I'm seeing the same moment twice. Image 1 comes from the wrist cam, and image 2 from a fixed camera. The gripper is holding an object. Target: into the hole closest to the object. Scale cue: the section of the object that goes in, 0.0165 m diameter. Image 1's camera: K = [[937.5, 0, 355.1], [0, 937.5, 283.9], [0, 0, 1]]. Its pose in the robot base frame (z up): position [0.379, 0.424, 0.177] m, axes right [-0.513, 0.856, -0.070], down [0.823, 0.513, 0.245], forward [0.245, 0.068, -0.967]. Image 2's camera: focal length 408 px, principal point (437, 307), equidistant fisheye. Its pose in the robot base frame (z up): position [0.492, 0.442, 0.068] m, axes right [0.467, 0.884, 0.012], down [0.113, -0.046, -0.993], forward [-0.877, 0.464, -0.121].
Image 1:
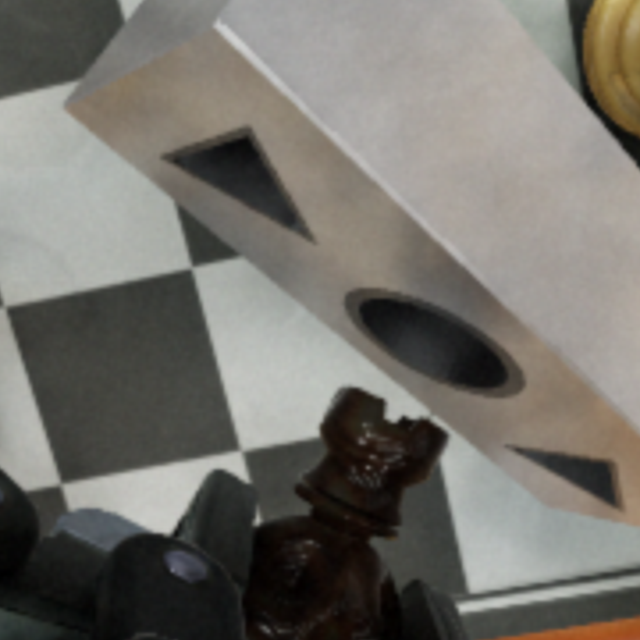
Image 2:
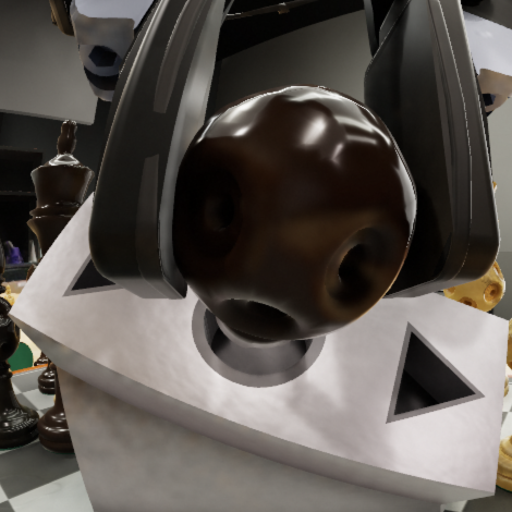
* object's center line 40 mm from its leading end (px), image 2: (320, 155)

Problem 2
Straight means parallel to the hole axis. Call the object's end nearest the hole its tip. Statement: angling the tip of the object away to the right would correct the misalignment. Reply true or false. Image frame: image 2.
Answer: true

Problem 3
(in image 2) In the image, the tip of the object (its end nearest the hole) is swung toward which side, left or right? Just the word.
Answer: left

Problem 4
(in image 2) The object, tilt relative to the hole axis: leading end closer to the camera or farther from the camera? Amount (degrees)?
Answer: farther, 10°
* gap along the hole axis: 10 mm
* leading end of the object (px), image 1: (395, 407)
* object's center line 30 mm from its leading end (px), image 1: (298, 621)
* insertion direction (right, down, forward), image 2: [-0.39, 0.48, 0.79]

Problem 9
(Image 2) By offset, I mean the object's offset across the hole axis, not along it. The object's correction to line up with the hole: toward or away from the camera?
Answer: Away

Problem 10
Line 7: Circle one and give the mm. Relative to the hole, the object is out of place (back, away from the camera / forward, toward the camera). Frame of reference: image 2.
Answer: Forward, toward the camera, 2 mm
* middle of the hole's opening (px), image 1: (431, 345)
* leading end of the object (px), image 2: (259, 304)
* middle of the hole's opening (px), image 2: (259, 321)
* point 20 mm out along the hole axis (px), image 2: (262, 261)
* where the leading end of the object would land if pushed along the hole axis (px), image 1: (426, 347)
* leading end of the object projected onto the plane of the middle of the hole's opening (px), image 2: (259, 329)

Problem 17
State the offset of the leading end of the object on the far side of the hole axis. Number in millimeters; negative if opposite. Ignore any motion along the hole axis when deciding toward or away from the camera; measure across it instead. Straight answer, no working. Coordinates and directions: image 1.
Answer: +2
